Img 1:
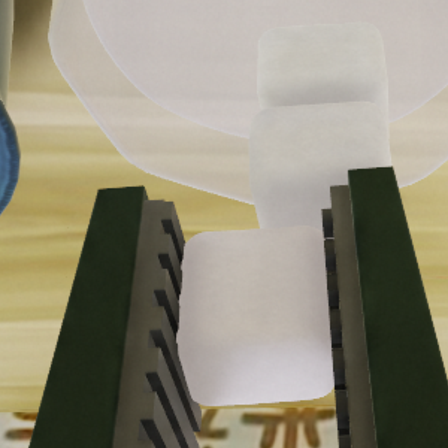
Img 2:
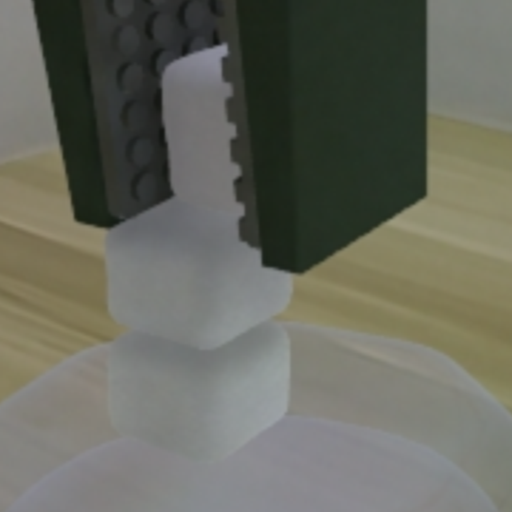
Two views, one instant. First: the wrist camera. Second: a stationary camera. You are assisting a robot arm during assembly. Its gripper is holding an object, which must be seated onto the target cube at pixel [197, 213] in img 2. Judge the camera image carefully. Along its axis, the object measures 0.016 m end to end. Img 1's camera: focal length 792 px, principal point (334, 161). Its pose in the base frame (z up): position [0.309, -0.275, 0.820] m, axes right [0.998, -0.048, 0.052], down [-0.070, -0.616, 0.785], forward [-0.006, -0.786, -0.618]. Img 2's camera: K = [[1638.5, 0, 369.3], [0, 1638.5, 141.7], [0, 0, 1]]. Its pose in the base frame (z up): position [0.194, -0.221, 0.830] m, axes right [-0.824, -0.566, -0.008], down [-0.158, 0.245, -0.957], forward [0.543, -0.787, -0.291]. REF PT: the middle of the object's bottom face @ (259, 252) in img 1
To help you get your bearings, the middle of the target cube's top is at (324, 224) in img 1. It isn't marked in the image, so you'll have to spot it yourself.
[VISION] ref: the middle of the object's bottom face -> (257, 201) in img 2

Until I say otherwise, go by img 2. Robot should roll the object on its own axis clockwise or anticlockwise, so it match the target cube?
anticlockwise
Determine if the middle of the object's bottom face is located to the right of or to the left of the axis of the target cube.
Right
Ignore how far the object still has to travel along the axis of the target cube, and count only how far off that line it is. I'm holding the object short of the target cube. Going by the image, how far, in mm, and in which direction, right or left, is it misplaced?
7 mm, right
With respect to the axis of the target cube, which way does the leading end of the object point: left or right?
Right
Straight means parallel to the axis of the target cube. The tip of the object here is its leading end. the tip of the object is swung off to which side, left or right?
right
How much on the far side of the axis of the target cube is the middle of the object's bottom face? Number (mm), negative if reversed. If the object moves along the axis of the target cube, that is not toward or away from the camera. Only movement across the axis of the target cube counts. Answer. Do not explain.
-4
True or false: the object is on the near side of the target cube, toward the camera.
True
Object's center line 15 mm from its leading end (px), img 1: (259, 373)
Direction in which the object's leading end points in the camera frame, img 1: [-0.07, -0.75, 0.66]
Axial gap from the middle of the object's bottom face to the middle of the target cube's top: 2 mm
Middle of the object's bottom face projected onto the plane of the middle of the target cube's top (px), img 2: (258, 223)
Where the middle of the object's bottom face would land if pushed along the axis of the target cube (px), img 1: (259, 234)
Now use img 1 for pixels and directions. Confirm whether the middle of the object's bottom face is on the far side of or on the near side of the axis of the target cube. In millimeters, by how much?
Far side, 2 mm
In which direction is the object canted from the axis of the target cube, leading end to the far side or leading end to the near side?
Far side
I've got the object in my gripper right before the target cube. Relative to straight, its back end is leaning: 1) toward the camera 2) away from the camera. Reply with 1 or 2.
1
